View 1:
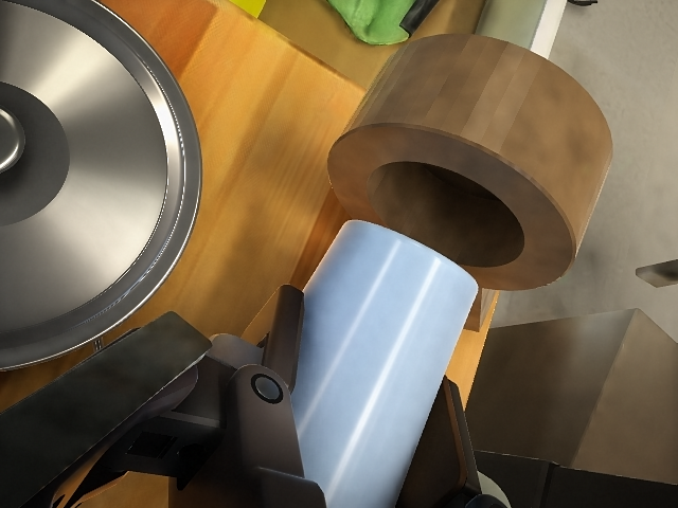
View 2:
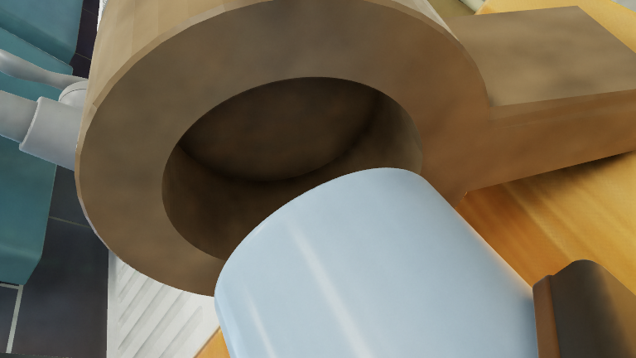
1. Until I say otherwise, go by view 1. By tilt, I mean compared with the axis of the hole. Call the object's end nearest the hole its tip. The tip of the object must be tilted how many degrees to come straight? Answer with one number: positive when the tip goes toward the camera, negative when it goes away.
-16°
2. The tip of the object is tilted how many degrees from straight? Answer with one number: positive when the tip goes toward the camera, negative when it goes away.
+16°
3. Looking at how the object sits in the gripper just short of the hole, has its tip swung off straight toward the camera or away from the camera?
Its tip has swung 16° toward the camera.
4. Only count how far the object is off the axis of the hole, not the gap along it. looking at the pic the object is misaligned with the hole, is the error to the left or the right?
to the left
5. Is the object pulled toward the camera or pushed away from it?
pushed
